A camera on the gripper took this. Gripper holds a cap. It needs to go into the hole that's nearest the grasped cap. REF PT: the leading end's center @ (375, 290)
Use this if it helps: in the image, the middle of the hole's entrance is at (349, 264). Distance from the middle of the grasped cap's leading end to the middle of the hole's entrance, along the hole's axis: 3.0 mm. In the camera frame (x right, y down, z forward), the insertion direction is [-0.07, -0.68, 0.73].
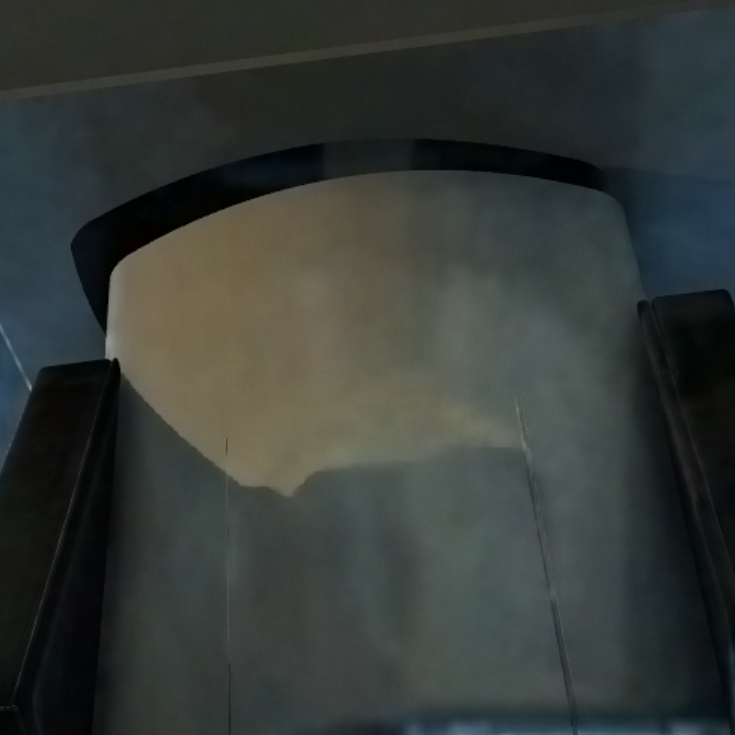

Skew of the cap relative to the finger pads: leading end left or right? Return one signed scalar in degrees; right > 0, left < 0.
-1
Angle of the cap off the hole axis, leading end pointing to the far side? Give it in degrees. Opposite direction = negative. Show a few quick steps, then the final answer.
Leading end at (375, 290)
30 mm back along its center line: (400, 614)
If it were straight, that would be at (400, 627)
The difference has a component of 12.5 px to the near side
At about 6.08 px/mm, that's 12.5 / 6.08 = 2.1 mm
Its tail end leans asin(2.1 / 30) = 4° that way, so its leading end points to the far side
Answer: 4
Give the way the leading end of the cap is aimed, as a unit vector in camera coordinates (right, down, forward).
[-0.07, -0.63, 0.78]
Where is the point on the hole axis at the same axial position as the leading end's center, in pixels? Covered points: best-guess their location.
(351, 292)
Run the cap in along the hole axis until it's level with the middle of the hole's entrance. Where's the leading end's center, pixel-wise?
(373, 262)
